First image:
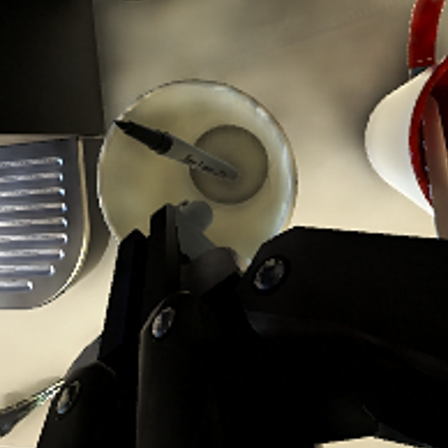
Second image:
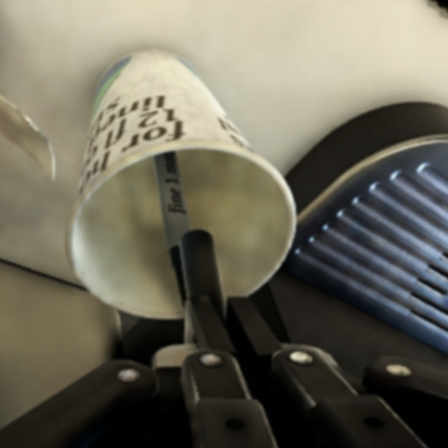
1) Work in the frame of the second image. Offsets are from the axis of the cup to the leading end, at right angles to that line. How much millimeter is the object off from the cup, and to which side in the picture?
5.6 mm to the right
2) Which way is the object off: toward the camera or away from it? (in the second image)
Toward the camera, 12.0 mm.
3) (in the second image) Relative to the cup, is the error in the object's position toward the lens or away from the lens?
Toward the lens
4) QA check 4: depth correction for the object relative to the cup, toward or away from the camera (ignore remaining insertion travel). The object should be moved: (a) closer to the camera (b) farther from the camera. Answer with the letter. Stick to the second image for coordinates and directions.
b
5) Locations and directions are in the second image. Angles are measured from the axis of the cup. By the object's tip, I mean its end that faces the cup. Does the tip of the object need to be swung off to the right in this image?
No.
